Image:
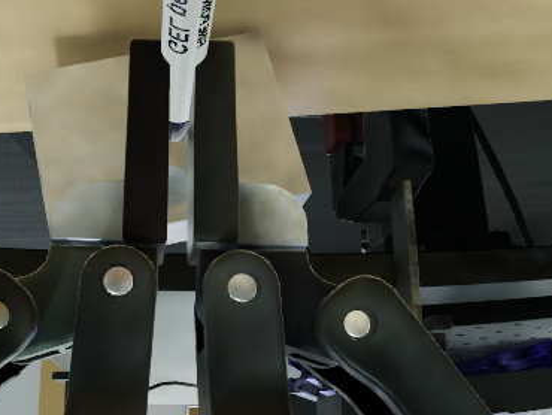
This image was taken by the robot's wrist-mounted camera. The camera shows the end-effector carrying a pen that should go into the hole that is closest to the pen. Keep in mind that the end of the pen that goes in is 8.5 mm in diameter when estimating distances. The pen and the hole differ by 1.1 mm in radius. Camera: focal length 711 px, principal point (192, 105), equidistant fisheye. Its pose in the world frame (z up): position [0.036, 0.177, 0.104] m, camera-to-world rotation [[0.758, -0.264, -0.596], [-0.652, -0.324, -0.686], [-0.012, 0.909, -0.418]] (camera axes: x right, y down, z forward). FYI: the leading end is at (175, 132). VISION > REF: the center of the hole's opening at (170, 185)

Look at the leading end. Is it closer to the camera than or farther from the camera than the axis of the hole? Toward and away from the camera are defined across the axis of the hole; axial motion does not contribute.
farther

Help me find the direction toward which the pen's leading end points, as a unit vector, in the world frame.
[-0.70, -0.71, 0.00]

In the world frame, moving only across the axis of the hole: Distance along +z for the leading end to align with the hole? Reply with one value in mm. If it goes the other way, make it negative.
4.9

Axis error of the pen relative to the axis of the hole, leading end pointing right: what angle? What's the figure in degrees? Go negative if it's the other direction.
-1

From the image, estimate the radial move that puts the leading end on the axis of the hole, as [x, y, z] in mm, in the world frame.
[-0.3, 0.3, 4.9]

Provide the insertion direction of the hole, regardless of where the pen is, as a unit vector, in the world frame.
[-0.69, -0.72, 0.00]

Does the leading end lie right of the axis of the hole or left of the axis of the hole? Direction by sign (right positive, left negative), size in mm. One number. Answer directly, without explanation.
0.1

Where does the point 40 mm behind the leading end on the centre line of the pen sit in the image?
(185, 44)

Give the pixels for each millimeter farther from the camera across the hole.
3.7

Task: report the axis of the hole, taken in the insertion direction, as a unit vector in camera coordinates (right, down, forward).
[-0.06, 0.42, 0.91]

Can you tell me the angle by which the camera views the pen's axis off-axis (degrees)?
23°

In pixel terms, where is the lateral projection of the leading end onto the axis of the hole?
(173, 152)

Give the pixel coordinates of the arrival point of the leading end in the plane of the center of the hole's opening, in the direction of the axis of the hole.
(172, 167)

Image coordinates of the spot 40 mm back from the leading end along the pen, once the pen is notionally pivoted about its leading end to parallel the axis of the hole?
(182, 44)
